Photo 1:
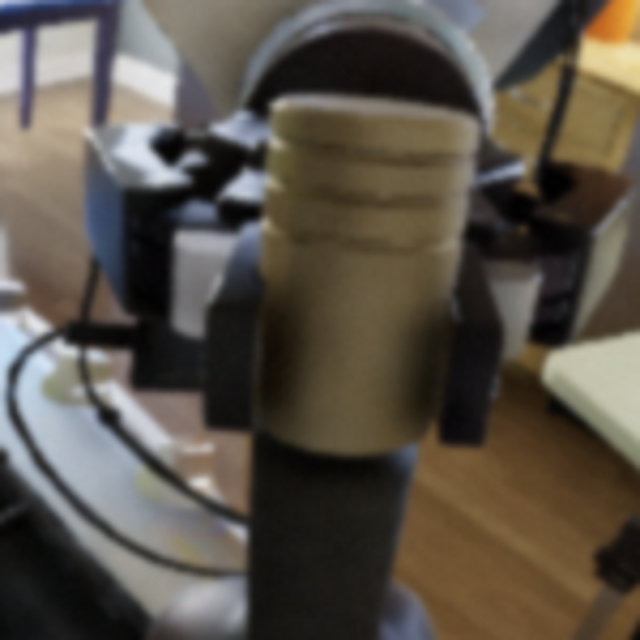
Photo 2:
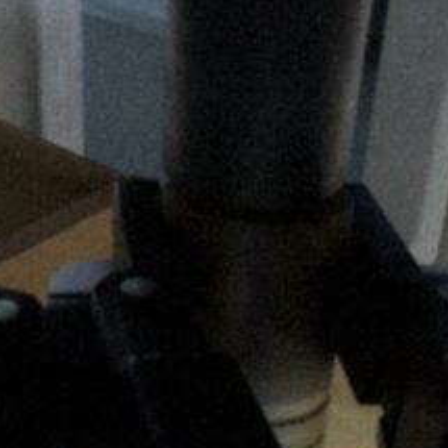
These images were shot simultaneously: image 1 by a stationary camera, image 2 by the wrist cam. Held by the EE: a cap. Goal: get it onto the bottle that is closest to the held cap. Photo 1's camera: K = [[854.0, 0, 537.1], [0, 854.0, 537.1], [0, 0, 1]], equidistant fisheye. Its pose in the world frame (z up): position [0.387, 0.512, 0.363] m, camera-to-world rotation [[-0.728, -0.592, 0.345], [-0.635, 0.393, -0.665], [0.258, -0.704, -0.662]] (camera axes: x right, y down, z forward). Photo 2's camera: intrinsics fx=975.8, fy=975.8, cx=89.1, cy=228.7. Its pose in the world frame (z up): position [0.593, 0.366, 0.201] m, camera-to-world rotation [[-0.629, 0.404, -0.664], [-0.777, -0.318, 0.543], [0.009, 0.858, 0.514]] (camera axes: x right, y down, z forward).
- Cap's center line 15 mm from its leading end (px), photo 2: (248, 278)
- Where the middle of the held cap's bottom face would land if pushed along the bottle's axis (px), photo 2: (259, 165)
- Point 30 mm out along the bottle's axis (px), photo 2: (240, 318)
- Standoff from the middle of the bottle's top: 4.7 mm
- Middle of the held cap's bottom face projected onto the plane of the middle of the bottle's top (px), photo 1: (341, 435)
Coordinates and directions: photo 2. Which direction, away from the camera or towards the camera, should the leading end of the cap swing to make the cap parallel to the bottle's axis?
Towards
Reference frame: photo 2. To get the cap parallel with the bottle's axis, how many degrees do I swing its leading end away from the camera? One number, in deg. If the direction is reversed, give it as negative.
-12
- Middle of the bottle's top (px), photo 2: (253, 164)
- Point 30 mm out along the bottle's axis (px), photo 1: (360, 282)
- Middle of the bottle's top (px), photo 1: (336, 437)
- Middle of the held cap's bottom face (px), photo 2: (257, 191)
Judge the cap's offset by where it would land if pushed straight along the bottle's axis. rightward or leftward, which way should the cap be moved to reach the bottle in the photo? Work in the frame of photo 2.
leftward
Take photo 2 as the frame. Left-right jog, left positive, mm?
1.0 mm
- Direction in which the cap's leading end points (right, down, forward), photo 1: [-0.17, 0.83, 0.53]
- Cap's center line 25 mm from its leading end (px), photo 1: (357, 270)
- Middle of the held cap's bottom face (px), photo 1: (344, 414)
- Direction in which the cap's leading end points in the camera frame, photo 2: [0.04, -0.94, -0.33]
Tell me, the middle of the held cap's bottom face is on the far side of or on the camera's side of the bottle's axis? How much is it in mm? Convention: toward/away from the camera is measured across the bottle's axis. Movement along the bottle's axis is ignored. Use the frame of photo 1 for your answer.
0.6 mm to the far side
